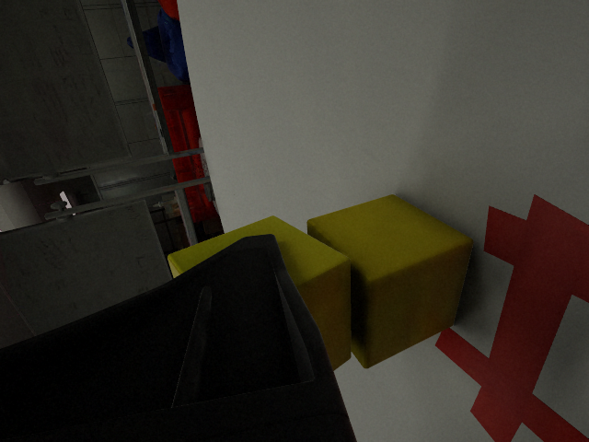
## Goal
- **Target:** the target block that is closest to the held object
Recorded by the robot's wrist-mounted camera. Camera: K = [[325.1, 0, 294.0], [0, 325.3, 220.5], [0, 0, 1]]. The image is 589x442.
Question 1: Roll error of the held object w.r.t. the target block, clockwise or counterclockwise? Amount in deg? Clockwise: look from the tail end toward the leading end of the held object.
counterclockwise, 4°

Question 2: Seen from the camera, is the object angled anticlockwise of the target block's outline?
Yes
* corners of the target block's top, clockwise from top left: (305, 218), (369, 281), (364, 371), (310, 297)

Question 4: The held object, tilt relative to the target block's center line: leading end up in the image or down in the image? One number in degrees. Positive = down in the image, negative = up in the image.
-7

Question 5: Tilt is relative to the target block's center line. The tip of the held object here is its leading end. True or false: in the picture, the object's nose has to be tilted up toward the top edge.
False
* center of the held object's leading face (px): (311, 282)
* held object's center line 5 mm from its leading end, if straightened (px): (300, 286)
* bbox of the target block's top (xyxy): [305, 218, 369, 371]
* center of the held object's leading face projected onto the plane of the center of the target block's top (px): (327, 276)
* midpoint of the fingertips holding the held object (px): (261, 290)

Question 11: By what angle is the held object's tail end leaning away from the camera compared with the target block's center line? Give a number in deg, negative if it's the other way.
-10
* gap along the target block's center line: 8 mm
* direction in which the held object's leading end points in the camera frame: [0.80, -0.32, 0.50]
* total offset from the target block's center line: 7 mm
